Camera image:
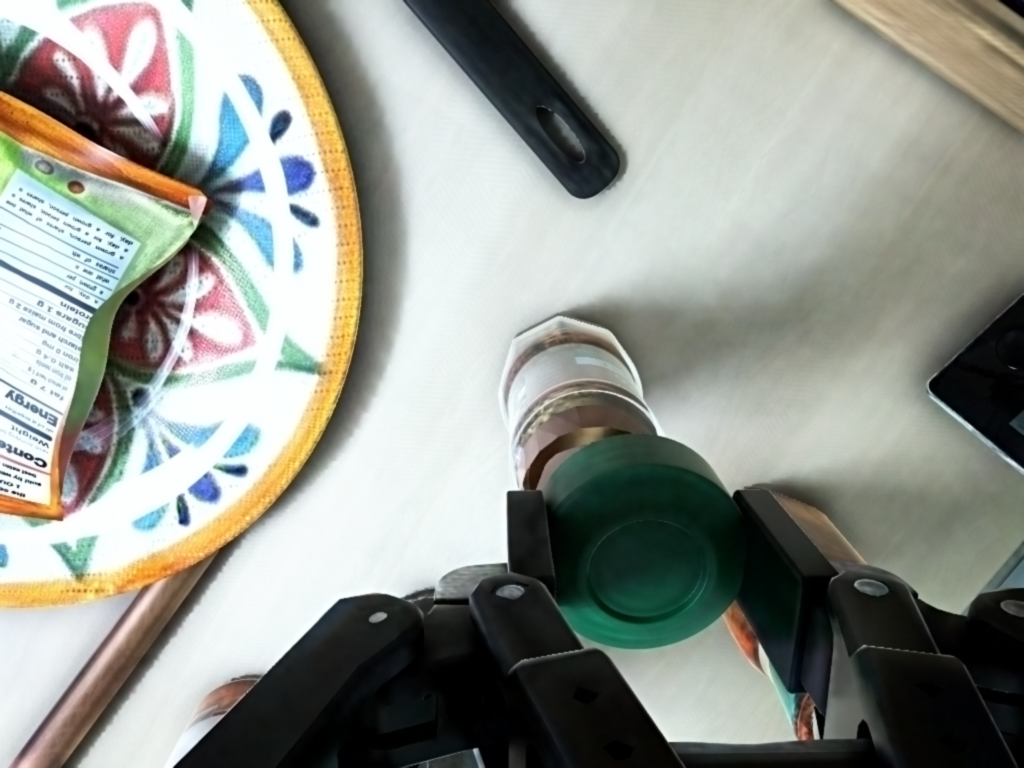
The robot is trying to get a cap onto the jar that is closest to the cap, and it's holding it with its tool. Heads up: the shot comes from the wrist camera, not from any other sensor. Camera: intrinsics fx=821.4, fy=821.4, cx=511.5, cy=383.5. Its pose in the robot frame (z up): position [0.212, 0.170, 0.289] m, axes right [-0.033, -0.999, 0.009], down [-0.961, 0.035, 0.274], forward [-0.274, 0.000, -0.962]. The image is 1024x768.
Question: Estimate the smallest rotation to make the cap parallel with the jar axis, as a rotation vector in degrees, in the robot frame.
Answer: [0, 5, 0]
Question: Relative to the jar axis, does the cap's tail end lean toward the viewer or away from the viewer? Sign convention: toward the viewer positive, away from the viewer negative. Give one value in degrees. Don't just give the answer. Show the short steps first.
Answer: Leading end at (630, 520)
10 mm back along its center line: (638, 546)
If it were straight, that would be at (638, 542)
The difference has a component of 4.0 px away from the viewer
At about 4.56 px/mm, that's 4.0 / 4.56 = 0.9 mm
Its tail end leans asin(0.9 / 10) = 5° that way, so its leading end points toward the viewer
Final answer: -5
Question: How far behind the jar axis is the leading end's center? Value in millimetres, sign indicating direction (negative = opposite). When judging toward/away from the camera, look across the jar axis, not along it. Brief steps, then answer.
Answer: Leading end at (630, 520), jar at (596, 501)
Gap along the axis ≈ 14.9 mm
Pushed straight on, it lands at (621, 491)
Its miss has a component of 2.0 px toward the viewer
Scale that way ≈ 4.05 px/mm
Offset = 2.0 / 4.05 = 0.5 mm
Final answer: -0.5
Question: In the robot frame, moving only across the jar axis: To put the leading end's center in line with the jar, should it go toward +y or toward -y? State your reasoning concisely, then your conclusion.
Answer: Move to the right ≈ -5.9 mm, along [0.27, -0.96, 0.00]
Move away from the viewer ≈ 0.5 mm, along [-0.96, -0.27, 0.00]
y: -5.9 × -0.96 + 0.5 × -0.27 = 5.5 mm
Final answer: +y
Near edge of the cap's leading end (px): (606, 436)
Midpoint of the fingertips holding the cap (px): (633, 532)
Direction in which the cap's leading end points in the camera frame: [-0.02, -0.36, 0.93]
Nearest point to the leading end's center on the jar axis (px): (604, 530)
